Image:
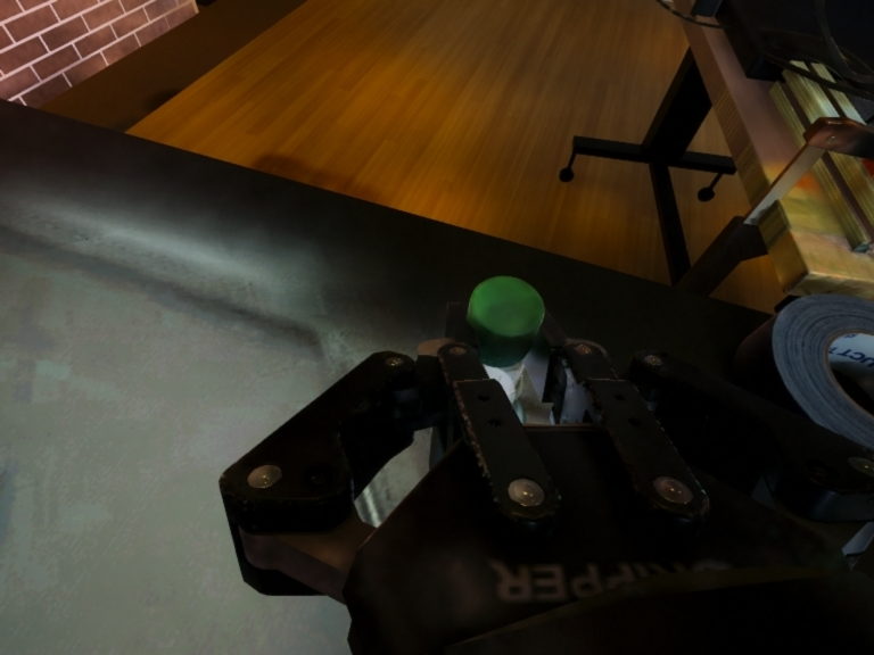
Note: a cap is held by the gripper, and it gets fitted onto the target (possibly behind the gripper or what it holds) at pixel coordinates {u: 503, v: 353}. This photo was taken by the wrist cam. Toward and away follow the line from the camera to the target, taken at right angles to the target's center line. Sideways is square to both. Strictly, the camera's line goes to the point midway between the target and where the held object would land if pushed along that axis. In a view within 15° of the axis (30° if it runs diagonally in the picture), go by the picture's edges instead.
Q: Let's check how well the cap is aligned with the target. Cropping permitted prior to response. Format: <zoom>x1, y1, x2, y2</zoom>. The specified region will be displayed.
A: <zoom>410, 230, 550, 370</zoom>
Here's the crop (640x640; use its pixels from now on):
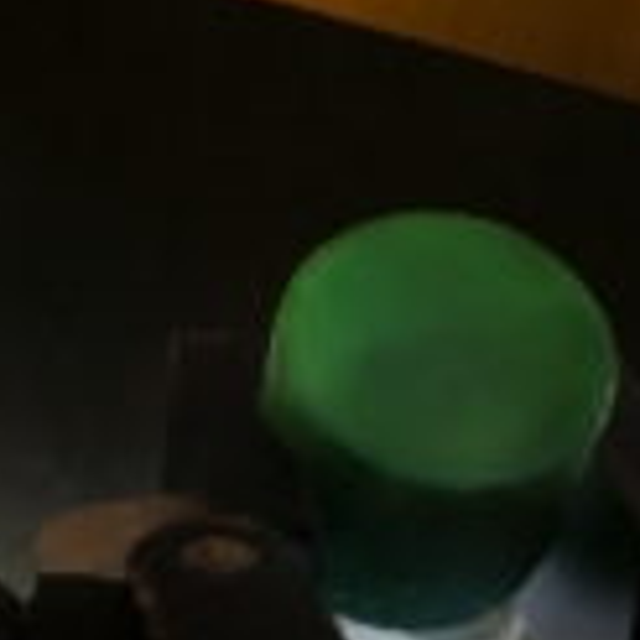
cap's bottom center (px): [398, 498]
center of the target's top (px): [426, 565]
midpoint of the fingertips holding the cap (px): [377, 441]
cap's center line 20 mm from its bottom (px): [442, 360]
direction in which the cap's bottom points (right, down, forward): [-0.04, 0.53, 0.85]
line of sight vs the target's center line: 32°
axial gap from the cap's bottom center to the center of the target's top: 8.5 mm
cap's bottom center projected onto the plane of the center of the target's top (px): [382, 550]
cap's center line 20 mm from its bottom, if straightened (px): [445, 355]
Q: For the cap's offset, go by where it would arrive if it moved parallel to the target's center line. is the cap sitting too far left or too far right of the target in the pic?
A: too far left
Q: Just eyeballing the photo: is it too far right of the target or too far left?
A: It's too far left.
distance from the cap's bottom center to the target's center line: 4.0 mm
